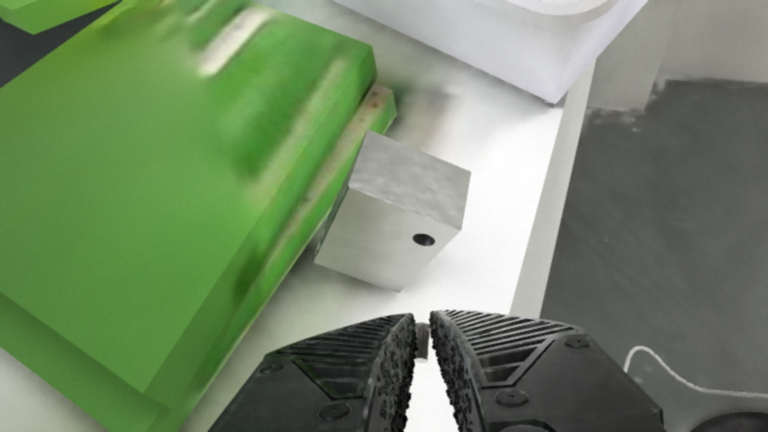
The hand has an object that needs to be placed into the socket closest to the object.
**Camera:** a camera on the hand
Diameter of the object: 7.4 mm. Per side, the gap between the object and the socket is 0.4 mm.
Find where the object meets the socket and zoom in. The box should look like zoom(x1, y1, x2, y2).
zoom(330, 182, 580, 432)
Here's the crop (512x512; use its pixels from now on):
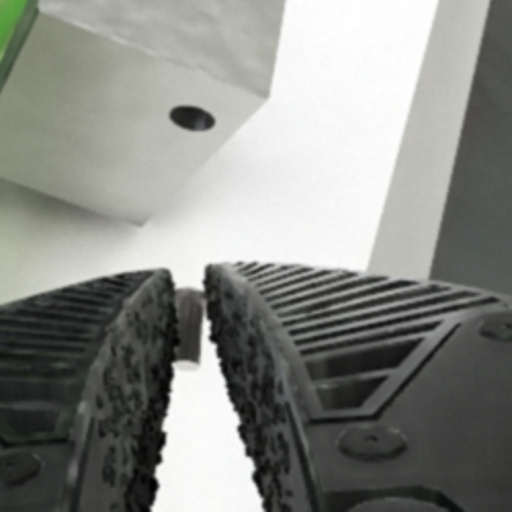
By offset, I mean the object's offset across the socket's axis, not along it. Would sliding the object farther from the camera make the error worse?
No
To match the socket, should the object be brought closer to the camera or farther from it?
Farther
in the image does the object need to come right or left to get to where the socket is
left
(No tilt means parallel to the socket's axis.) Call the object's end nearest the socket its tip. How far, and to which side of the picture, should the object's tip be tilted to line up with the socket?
6° to the right
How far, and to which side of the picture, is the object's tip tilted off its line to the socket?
6° to the left
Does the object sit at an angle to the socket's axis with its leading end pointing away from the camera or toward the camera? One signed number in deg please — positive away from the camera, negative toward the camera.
5
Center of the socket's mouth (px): (192, 118)
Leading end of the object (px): (191, 294)
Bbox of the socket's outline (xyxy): [169, 105, 215, 131]
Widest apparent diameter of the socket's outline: 47 px
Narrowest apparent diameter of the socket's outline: 24 px
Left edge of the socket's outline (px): (168, 113)
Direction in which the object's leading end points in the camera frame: [0.11, -0.78, 0.62]
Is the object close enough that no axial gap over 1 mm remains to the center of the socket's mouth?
No
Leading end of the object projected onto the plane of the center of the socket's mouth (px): (229, 98)
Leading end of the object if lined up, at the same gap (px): (151, 306)
